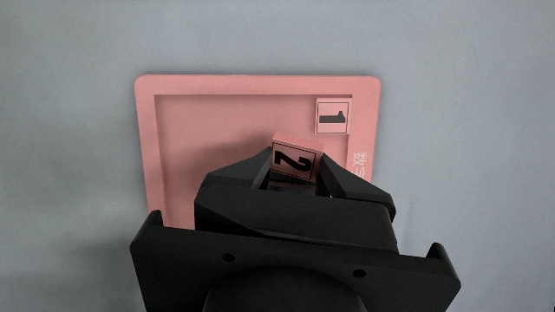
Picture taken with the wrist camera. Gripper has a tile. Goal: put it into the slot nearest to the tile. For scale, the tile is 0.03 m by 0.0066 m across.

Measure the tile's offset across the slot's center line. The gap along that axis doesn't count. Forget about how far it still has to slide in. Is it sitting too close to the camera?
Yes
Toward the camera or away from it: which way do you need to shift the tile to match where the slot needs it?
Away
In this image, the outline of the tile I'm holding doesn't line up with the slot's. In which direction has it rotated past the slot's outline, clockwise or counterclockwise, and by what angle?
Clockwise, 11°.
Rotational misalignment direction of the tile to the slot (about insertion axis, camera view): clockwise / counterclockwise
clockwise
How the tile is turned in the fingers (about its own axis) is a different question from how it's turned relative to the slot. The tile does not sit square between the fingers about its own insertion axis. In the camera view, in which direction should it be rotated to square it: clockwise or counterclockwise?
Counterclockwise
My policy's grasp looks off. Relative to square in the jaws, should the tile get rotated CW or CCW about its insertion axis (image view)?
CCW
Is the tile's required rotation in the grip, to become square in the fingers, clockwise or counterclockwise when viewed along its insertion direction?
Counterclockwise
